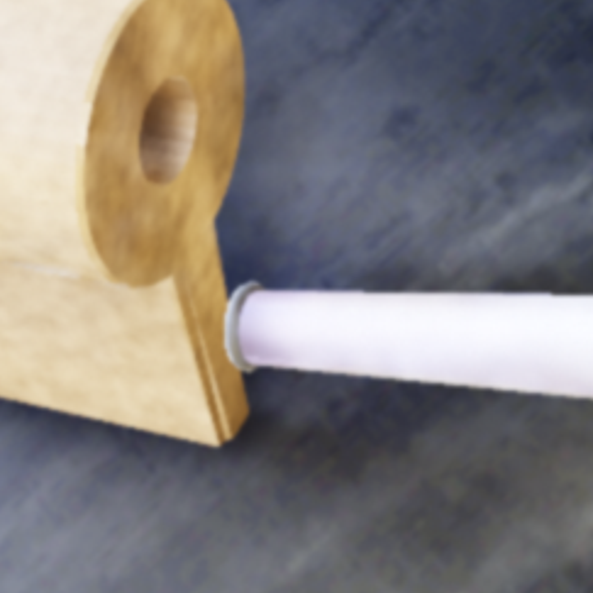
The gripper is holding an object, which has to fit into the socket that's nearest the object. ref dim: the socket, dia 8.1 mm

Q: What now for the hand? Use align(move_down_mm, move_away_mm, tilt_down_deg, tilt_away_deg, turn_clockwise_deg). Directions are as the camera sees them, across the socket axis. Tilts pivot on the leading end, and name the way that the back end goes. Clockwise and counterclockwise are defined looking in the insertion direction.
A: align(-12.3, 1.6, 7, 2, 0)
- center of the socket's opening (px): (168, 131)
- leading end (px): (244, 326)
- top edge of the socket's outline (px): (180, 75)
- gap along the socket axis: 10 mm
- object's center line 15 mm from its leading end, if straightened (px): (439, 367)
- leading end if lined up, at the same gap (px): (290, 153)
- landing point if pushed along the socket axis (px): (120, 300)
